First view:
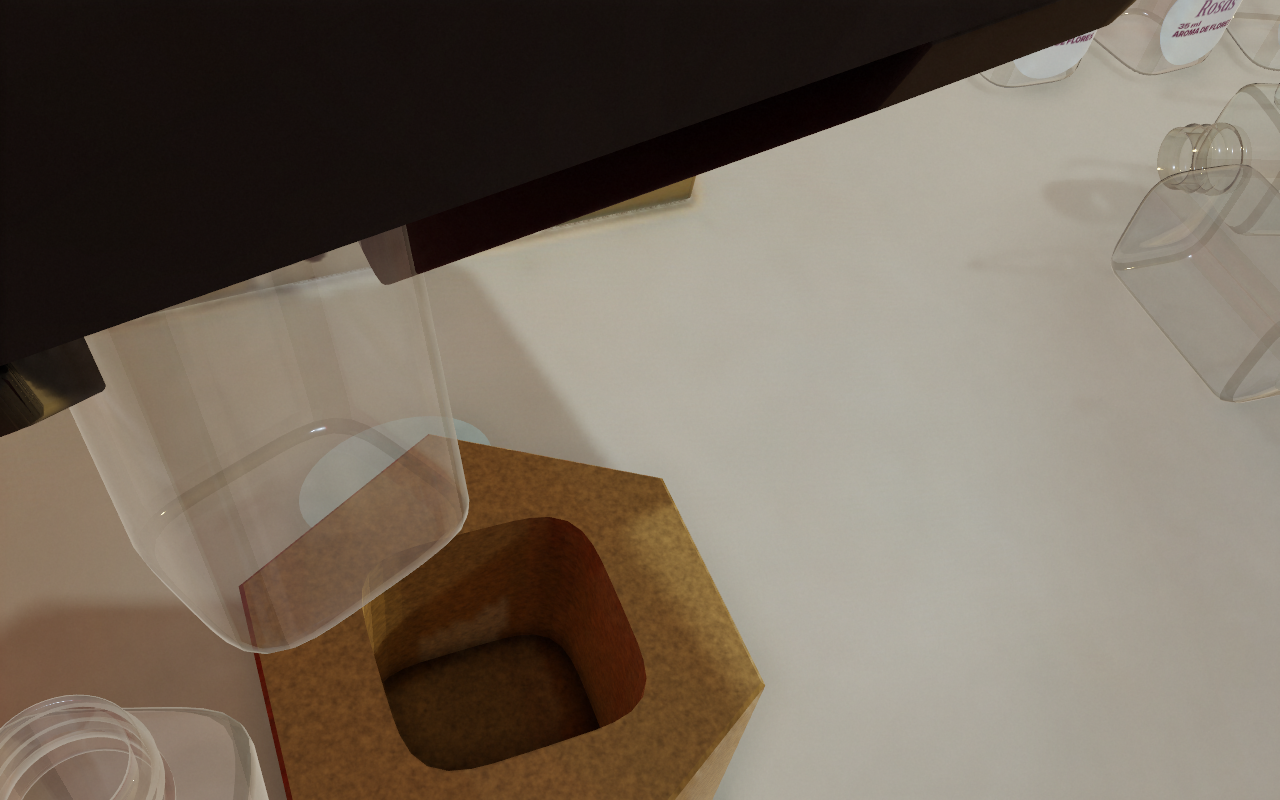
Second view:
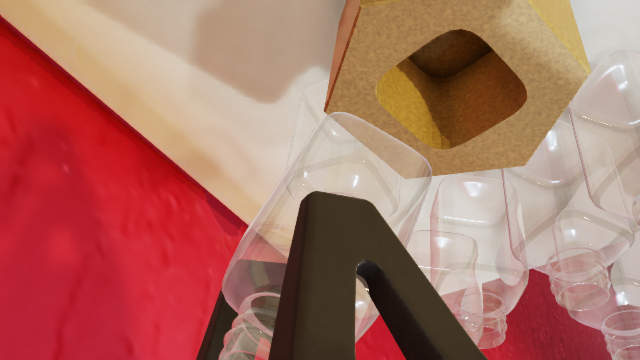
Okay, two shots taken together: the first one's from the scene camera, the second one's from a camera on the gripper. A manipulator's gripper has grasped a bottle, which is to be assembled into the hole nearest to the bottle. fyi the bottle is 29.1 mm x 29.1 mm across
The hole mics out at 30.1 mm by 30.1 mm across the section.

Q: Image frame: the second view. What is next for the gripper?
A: Tilt the bottle's rear end 14° right and 7° away from the camera, pivoting on its leading end. Turn it 23° clockwise, as seen from its rear end. Move the bottle 20.0 mm right and 7.6 mm toward the camera. Then slide it straight in.
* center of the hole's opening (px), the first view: [503, 633]
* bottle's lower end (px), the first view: [307, 536]
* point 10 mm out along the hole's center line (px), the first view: [507, 590]
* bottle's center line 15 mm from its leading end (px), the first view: [272, 427]
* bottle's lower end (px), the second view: [363, 169]
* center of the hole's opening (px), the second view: [450, 94]
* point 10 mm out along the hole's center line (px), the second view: [451, 121]
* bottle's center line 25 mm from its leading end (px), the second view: [326, 240]
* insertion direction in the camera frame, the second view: [0.11, -0.71, 0.69]
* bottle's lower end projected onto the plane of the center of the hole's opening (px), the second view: [368, 117]
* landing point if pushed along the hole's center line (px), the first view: [320, 626]
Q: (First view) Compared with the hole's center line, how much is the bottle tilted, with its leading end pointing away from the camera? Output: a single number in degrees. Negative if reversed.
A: -12
